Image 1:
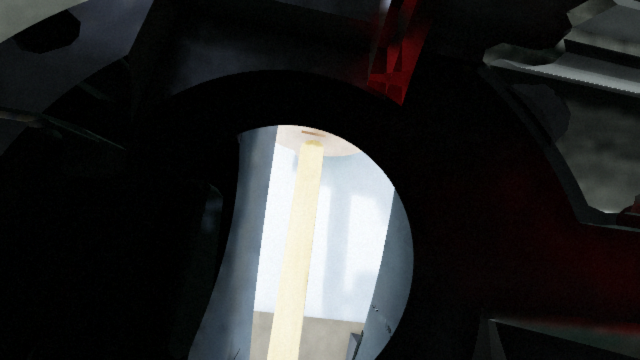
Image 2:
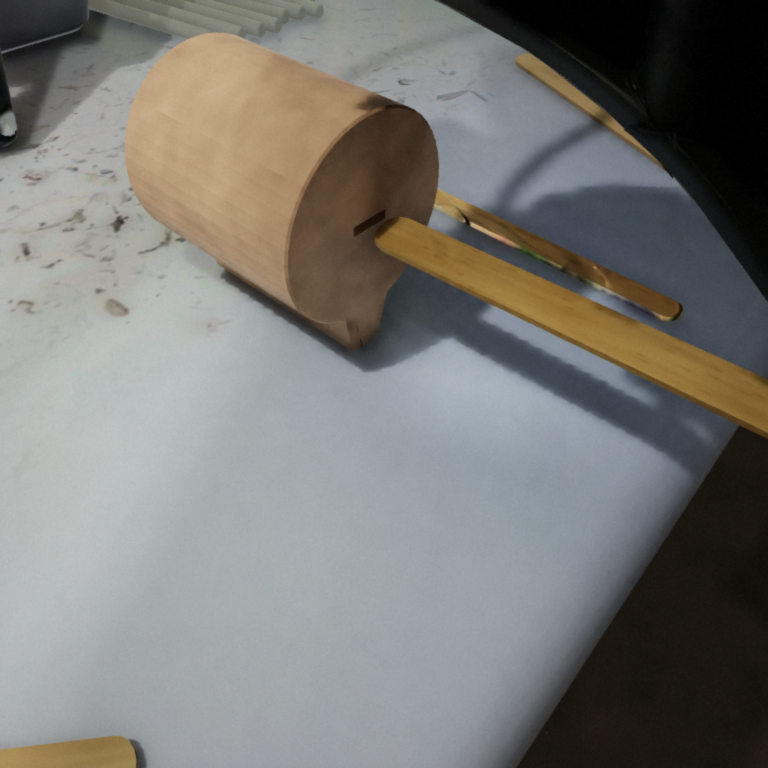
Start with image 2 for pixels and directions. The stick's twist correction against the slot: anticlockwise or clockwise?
The twist correction is clockwise.

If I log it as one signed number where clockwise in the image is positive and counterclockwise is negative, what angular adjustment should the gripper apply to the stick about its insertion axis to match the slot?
15°

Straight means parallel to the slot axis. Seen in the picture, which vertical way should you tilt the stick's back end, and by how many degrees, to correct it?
Down, 2°

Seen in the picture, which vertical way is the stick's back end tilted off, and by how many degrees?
Up, 2°

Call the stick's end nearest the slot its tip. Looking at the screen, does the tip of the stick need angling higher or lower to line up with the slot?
Higher
